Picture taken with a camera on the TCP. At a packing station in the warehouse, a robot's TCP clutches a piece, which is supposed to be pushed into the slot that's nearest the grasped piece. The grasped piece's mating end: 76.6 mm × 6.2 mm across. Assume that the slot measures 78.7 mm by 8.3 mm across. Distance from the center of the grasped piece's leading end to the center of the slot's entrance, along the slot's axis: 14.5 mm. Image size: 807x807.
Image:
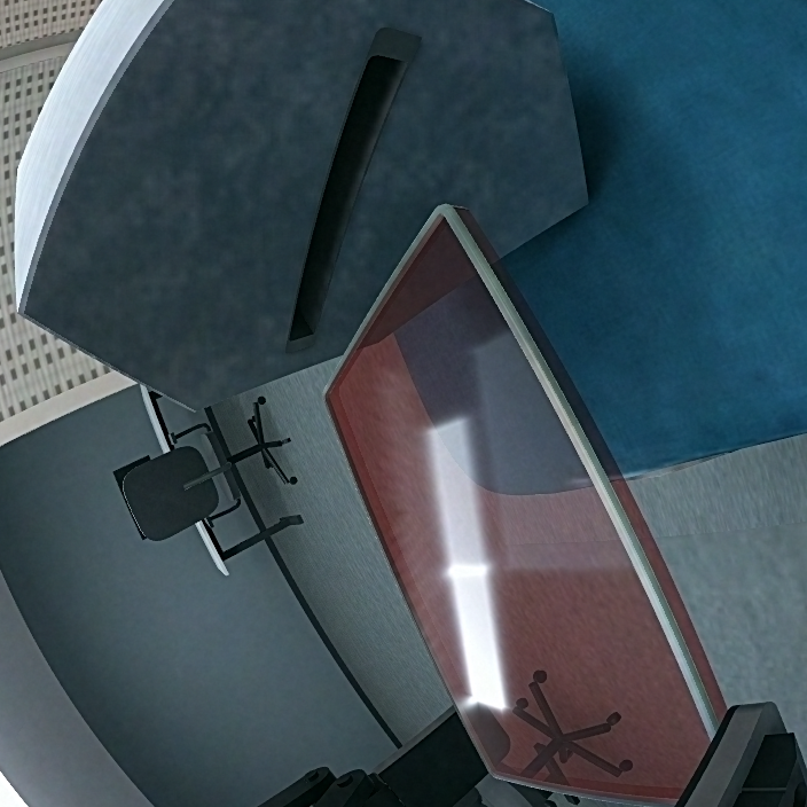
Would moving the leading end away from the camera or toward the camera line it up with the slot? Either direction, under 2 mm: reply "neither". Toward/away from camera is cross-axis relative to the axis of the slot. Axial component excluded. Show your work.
Leading end at (373, 316), slot at (331, 225)
Gap along the axis ≈ 14.5 mm
Pushed straight in, it lands at (344, 275)
Its miss has a component of 48.8 px away from the camera
Scale that way ≈ 2.51 px/mm
Offset = 48.8 / 2.51 = 19.4 mm
So: Toward

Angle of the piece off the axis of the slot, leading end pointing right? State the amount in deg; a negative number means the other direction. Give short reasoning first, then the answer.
Leading end at (373, 316)
50 mm back along its center line: (460, 511)
If it were straight, that would be at (498, 489)
The difference has a component of 42.9 px left
At about 4.73 px/mm, that's 42.9 / 4.73 = 9.1 mm
Its rear end leans asin(9.1 / 50) = 10° that way, so its leading end points right
So: +10

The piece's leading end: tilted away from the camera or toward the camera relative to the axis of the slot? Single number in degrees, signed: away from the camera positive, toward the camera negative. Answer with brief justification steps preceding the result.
If it were straight, the piece would be seen about 62° from end-on
It's seen about 60° from end-on
Its rear end leans 62 - 60 = 2° toward the camera, so its leading end points away from the camera
So: +2

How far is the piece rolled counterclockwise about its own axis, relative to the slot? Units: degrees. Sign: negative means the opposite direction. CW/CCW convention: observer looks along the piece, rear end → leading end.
-4
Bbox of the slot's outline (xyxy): [288, 54, 409, 342]
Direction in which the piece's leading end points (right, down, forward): [-0.42, -0.88, 0.21]
